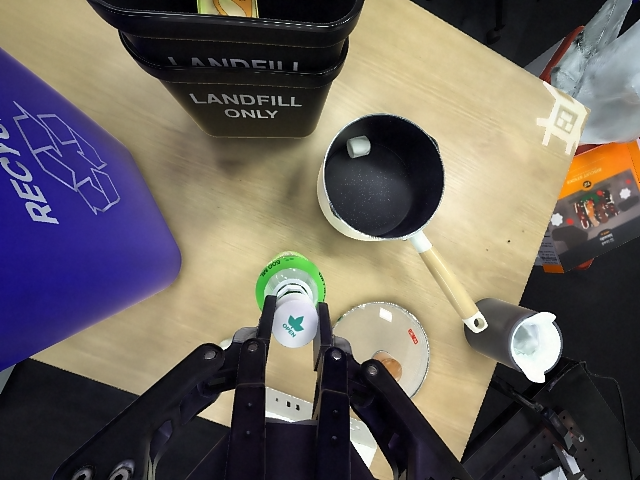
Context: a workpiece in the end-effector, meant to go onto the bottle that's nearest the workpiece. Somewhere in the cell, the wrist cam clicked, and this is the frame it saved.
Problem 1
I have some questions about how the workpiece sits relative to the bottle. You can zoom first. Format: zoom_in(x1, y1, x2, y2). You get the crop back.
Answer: zoom_in(250, 260, 350, 360)
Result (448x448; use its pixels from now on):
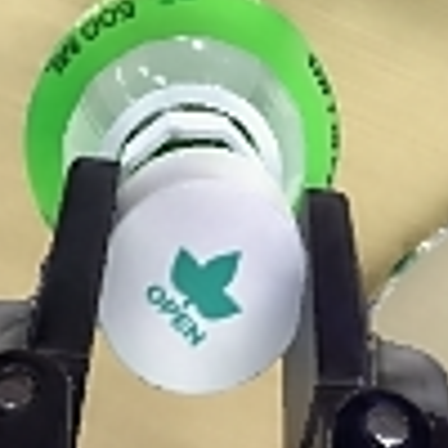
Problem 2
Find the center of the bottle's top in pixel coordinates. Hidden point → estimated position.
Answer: (192, 203)
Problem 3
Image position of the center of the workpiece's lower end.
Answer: (199, 243)
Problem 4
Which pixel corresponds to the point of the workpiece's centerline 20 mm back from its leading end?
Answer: (202, 284)
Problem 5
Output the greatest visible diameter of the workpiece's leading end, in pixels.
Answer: 197 px
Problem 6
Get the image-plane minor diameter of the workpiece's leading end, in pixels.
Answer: 188 px
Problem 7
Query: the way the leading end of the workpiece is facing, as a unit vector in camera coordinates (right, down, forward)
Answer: [-0.13, 0.02, 0.99]
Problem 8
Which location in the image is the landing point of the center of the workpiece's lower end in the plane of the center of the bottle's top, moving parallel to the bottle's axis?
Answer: (198, 239)
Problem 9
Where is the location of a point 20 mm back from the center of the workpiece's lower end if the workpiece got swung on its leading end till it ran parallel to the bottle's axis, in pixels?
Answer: (203, 283)
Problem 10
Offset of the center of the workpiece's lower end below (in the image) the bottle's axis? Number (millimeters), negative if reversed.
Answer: +6
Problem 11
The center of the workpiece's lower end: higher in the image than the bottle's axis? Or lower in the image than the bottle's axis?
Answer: Lower
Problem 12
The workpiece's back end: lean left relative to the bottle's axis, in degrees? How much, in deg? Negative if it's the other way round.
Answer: 0
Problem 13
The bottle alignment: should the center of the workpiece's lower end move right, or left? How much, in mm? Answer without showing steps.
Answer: Left, 1 mm
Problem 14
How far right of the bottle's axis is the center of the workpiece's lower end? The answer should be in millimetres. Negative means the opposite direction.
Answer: +1
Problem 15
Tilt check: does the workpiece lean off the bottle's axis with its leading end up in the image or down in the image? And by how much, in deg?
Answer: 0 degrees
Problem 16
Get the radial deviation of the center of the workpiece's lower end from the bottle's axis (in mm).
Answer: 6 mm
